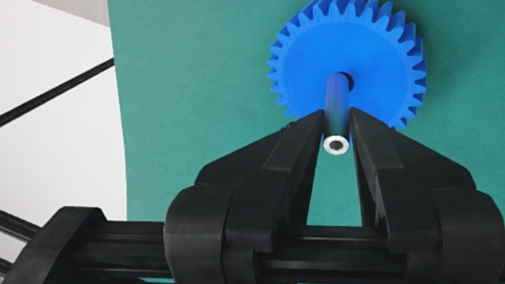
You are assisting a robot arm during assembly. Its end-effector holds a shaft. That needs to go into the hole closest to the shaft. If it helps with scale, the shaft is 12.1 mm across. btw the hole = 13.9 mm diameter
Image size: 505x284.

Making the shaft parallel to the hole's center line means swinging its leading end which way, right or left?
right

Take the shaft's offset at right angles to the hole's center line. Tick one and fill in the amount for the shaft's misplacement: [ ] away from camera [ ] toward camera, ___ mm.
Toward camera, 4.8 mm
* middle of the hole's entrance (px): (342, 82)
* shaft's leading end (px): (337, 81)
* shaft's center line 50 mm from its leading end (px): (336, 140)
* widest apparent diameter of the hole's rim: 23 px
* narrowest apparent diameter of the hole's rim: 20 px
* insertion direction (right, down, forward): [0.25, -0.46, 0.85]
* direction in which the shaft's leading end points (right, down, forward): [0.06, -0.53, 0.84]
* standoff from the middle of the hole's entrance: 9.3 mm
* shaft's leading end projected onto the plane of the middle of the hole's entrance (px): (340, 74)
